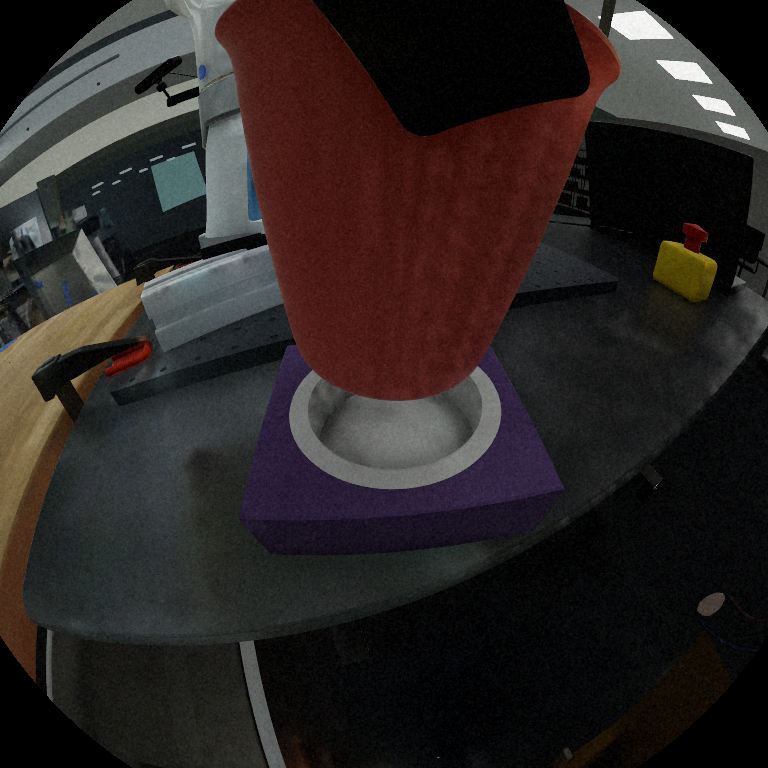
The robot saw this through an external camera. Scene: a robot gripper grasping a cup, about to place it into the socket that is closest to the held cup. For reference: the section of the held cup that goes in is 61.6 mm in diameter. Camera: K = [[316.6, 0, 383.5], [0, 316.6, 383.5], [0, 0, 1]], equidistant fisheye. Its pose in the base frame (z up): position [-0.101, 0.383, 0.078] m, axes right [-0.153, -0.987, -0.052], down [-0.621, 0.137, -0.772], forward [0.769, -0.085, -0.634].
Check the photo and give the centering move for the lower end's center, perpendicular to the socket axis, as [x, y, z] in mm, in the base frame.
[-1.0, -0.4, 0.0]
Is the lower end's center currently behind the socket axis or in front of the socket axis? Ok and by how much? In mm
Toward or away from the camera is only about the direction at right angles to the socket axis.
1 mm behind
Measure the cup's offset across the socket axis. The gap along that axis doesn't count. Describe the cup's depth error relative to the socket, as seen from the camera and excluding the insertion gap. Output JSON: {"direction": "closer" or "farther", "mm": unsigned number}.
{"direction": "farther", "mm": 1}
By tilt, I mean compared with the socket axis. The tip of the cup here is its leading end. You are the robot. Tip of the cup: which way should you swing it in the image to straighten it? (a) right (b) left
a
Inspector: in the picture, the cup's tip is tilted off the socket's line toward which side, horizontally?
Left
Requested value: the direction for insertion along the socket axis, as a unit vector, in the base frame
[0.00, 0.00, -1.00]
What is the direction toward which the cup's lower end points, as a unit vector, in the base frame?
[0.15, 0.09, -0.98]
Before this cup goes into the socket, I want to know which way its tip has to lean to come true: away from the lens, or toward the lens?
Toward the lens
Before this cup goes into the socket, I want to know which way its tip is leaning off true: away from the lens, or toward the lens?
Away from the lens
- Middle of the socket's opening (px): (394, 396)
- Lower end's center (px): (390, 333)
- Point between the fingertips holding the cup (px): (488, 97)
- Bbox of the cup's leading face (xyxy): [298, 288, 478, 404]
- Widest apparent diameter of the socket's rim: 174 px
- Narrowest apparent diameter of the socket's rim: 120 px
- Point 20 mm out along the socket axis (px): (392, 349)
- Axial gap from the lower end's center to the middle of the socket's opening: 25 mm
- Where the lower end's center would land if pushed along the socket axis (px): (392, 395)
